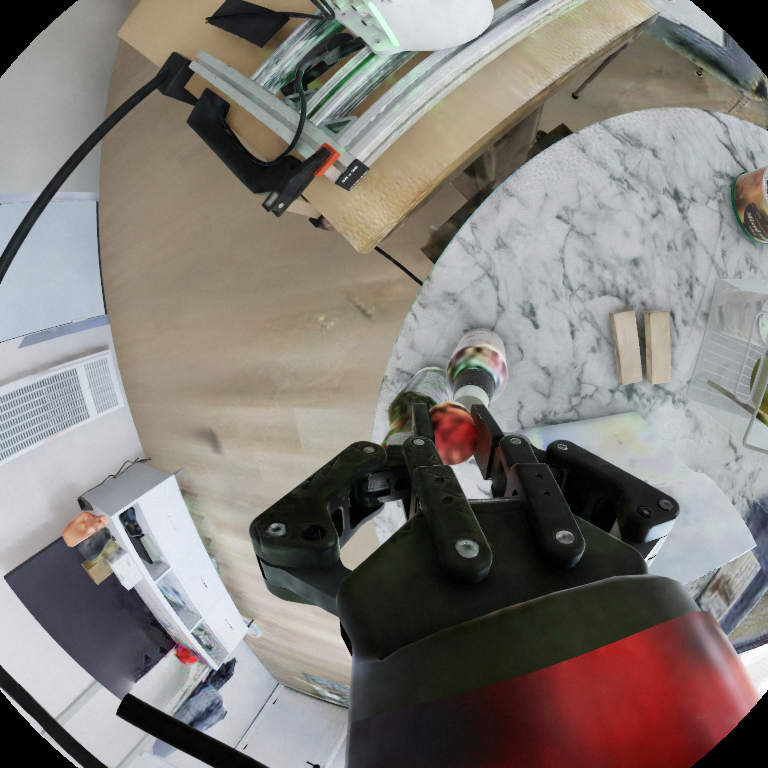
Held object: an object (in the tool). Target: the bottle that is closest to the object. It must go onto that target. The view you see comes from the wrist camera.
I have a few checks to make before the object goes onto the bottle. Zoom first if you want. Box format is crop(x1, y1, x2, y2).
crop(390, 360, 520, 490)
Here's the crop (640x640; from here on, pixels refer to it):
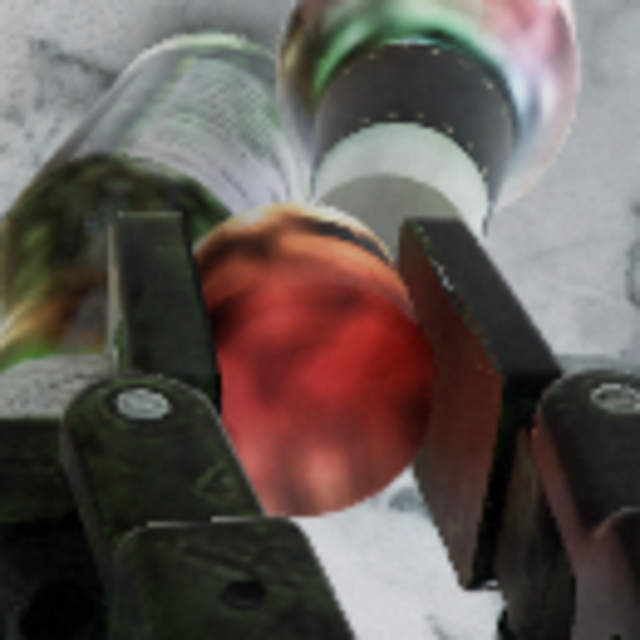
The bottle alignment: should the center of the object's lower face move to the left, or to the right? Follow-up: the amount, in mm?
9.2 mm right
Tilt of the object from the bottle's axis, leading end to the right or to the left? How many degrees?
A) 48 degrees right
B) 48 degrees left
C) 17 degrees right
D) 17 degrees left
D
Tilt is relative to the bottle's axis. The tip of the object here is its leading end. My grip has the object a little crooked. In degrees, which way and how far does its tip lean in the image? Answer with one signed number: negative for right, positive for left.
17°
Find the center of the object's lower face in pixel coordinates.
(283, 314)
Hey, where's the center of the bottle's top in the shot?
(386, 261)
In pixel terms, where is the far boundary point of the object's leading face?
(254, 419)
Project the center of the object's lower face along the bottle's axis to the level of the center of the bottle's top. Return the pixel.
(310, 237)
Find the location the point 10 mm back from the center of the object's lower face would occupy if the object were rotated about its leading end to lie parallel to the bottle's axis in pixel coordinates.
(268, 355)
